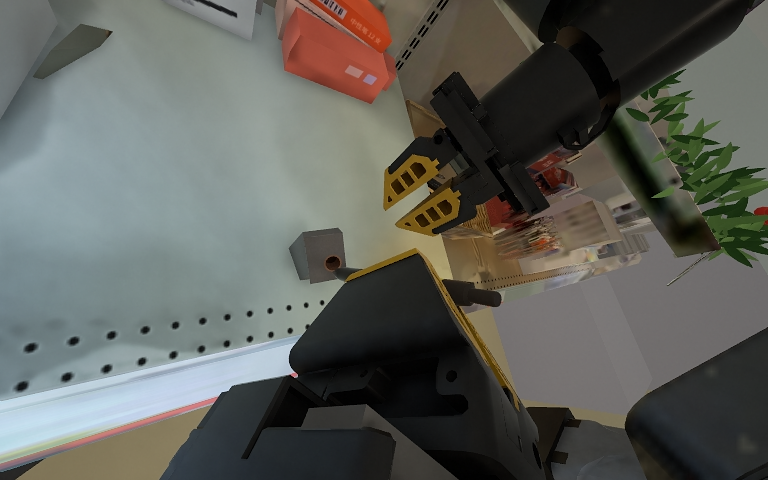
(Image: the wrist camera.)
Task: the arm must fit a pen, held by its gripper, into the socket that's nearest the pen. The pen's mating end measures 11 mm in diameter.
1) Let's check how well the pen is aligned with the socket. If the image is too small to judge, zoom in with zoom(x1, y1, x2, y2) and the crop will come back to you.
zoom(280, 240, 380, 340)
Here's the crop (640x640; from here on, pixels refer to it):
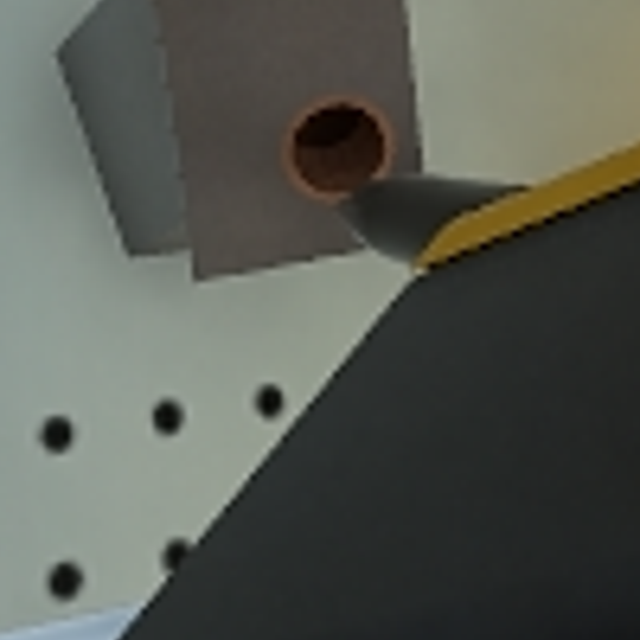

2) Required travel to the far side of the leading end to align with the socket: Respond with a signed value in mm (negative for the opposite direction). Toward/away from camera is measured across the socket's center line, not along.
-1.4

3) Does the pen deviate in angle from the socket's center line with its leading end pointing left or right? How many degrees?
left, 21 degrees

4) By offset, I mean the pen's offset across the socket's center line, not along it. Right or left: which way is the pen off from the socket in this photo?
It's off to the left.

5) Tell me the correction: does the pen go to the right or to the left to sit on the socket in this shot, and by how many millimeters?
To the right, 2.2 millimeters

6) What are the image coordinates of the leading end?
(346, 208)

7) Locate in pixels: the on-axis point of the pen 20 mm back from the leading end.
(416, 219)

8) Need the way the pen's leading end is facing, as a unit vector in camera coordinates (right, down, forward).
[-0.59, 0.04, 0.81]

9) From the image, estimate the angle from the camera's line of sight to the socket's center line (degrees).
19 degrees

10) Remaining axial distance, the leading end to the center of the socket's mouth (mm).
Unclear at this size: roughly 12 to 37 mm. A closer look would settle it.

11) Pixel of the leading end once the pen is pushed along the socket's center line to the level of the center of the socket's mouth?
(328, 164)
